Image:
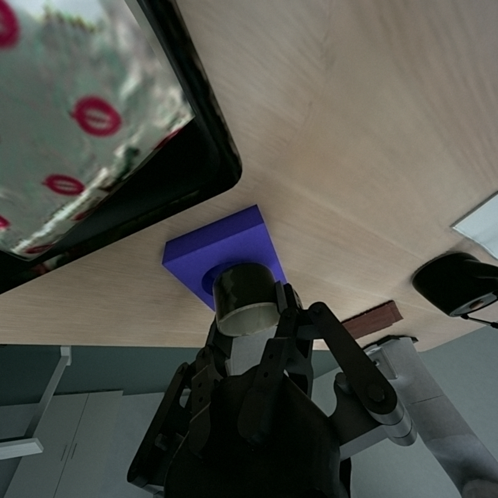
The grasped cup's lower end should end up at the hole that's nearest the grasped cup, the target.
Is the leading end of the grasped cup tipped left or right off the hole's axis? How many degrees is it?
left, 2°
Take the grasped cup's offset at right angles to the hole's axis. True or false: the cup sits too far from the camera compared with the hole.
False
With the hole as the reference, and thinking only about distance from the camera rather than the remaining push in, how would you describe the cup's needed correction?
Further from the camera
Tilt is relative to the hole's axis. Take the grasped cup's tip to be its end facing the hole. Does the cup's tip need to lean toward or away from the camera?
It needs to lean away from the camera.
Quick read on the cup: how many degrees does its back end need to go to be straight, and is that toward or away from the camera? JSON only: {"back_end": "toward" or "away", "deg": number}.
{"back_end": "toward", "deg": 3}
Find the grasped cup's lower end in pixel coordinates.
(242, 278)
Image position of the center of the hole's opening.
(231, 281)
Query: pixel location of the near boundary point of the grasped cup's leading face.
(240, 261)
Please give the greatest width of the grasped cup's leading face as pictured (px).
54 px
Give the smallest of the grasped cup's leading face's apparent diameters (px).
30 px
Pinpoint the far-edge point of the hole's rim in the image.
(234, 297)
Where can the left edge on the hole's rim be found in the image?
(202, 286)
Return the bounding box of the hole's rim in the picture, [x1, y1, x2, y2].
[201, 261, 260, 297]
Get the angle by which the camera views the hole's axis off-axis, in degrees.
53°
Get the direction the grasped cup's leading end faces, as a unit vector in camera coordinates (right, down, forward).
[-0.21, -0.71, 0.67]
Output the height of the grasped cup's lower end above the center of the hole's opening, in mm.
9.7 mm
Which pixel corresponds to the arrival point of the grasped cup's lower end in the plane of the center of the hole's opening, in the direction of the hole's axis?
(240, 270)
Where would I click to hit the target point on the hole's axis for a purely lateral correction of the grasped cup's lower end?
(232, 289)
